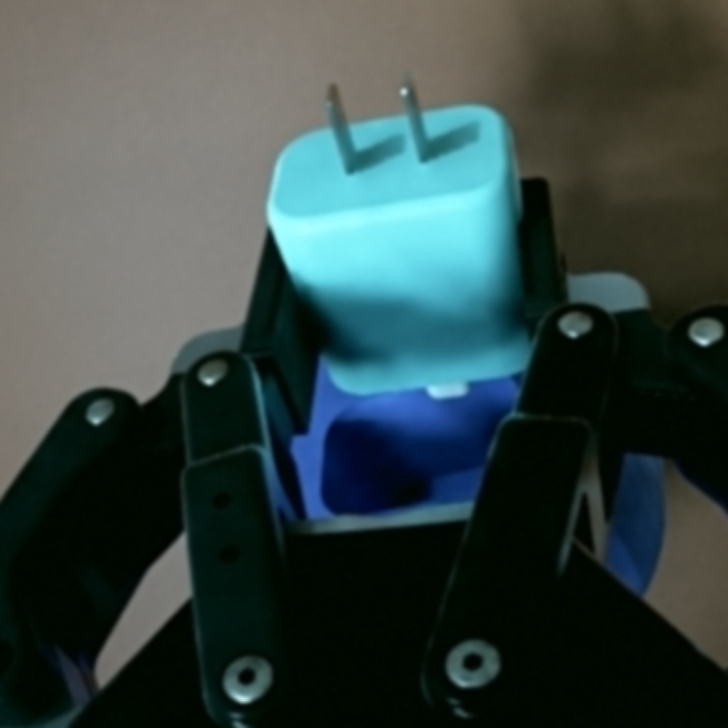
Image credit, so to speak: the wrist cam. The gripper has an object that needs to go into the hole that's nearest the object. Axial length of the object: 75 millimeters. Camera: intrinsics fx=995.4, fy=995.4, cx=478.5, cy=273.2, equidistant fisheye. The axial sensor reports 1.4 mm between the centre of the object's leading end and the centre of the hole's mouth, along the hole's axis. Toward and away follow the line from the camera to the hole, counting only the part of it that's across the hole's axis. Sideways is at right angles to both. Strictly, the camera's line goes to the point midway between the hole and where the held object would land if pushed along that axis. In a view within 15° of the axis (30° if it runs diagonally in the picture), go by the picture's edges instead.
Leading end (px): [451, 390]
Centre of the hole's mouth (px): [417, 441]
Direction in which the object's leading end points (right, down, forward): [0.16, 0.74, 0.66]
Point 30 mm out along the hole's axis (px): [355, 350]
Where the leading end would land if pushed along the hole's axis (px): [453, 394]
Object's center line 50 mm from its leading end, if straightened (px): [349, 219]
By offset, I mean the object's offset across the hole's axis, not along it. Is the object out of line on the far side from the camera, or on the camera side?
On the far side from the camera, 5.9 mm.
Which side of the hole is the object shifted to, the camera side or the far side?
The far side, 5.9 mm.
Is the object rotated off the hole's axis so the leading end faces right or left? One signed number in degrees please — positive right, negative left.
-10
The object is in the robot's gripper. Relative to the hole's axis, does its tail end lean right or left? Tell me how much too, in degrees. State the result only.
Right, 10°
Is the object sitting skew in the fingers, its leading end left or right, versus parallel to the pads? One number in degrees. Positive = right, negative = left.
0
